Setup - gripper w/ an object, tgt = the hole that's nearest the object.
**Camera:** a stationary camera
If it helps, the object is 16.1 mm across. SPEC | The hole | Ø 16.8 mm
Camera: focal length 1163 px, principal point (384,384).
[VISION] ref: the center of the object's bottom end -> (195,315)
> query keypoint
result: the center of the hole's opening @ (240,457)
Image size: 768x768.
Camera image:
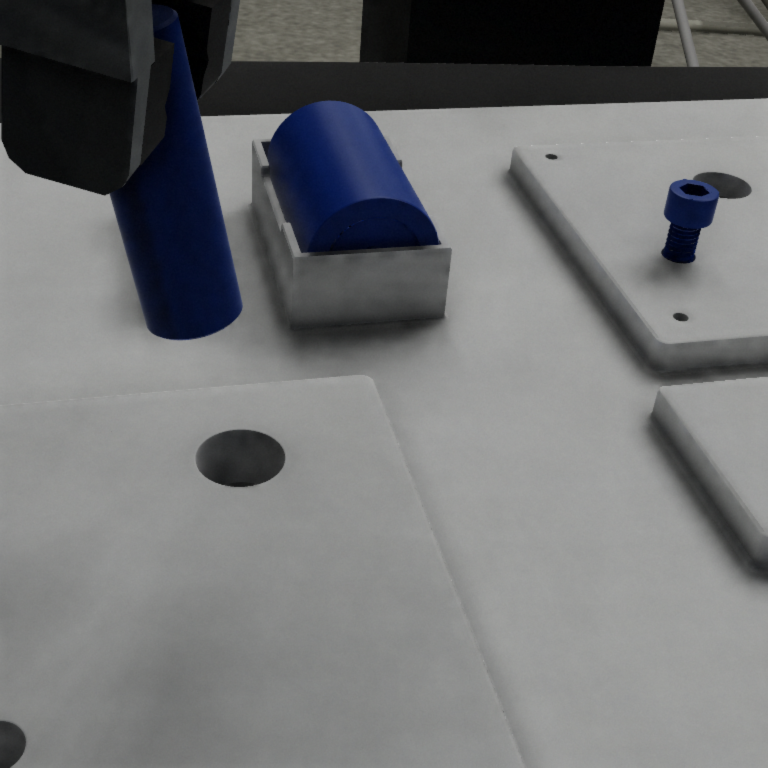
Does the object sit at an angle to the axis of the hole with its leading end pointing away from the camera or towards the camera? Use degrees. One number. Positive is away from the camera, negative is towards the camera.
-3

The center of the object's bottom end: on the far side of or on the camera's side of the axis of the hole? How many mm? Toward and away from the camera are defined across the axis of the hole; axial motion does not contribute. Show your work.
Leading end at (195,315), hole at (240,457)
Gap along the axis ≈ 37.0 mm
Pushed straight in, it lands at (200,485)
Its miss has a component of 26.8 px towards the camera
Scale that way ≈ 3.47 px/mm
Offset = 26.8 / 3.47 = 7.7 mm
Answer: 7.7 mm to the camera's side

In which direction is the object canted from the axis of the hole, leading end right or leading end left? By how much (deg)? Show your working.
Leading end at (195,315)
20 mm back along its center line: (167,206)
If it were straight, that would be at (191,207)
The difference has a component of 24.4 px left
At about 6.52 px/mm, that's 24.4 / 6.52 = 3.7 mm
Its upper end leans asin(3.7 / 20) = 11° that way, so its leading end points right
Answer: 11° right

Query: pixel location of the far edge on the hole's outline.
(239,429)

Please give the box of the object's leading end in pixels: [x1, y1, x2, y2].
[146, 291, 243, 342]

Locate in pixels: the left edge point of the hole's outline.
(195,458)

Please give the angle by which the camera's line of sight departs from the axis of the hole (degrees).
50

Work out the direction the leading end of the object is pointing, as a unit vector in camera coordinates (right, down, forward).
[0.13, 0.82, 0.55]

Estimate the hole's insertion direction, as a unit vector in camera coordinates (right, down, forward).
[-0.07, 0.81, 0.59]

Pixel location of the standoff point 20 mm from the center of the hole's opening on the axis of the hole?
(239,371)

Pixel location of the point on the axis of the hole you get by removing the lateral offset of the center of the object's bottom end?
(239,291)
